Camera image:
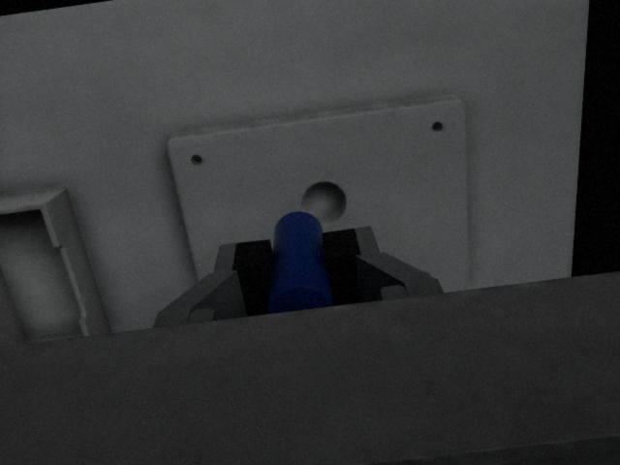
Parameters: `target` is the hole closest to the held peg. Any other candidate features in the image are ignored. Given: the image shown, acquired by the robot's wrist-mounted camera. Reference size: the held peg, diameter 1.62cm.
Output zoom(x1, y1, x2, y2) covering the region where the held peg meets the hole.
zoom(180, 130, 400, 350)
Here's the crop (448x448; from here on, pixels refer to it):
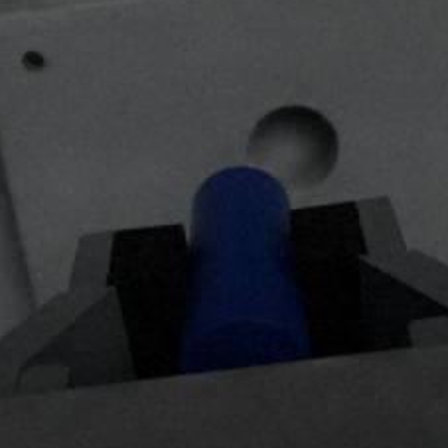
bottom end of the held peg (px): (241,211)
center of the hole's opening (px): (292,150)
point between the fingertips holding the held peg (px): (241,251)
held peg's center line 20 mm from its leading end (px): (242,267)
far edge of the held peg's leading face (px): (247,255)
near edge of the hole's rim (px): (287,106)
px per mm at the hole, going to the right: 5.2
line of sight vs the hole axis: 19°
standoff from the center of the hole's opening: 31 mm
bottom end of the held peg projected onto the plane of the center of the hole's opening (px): (237,151)

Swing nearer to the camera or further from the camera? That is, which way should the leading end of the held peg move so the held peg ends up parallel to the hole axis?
further

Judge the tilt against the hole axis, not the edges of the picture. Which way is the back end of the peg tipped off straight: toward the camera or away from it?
The back end is tipped away from the camera.

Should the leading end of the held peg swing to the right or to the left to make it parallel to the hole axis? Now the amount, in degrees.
1° left

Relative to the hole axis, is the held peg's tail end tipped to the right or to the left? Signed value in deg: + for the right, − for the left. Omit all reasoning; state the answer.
-1
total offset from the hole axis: 11 mm
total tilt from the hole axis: 2°
